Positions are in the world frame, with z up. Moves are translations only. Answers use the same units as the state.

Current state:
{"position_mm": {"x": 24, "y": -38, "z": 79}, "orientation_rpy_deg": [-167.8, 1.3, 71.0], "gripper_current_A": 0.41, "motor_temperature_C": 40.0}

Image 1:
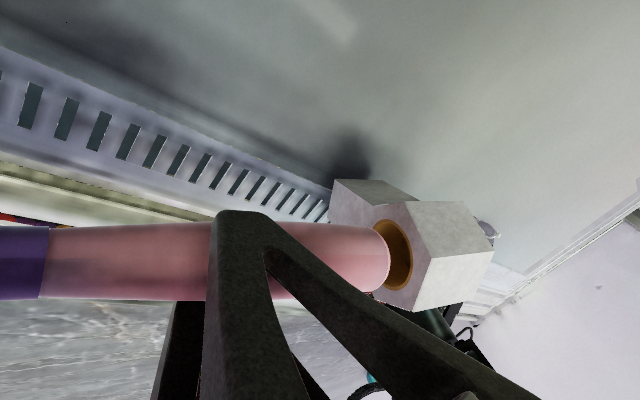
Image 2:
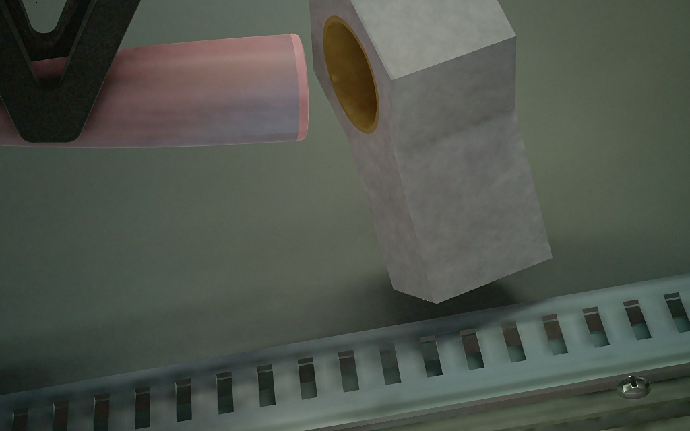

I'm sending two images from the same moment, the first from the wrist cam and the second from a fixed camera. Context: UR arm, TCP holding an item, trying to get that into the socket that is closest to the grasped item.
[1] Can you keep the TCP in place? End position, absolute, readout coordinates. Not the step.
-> {"x": 24, "y": -38, "z": 79}
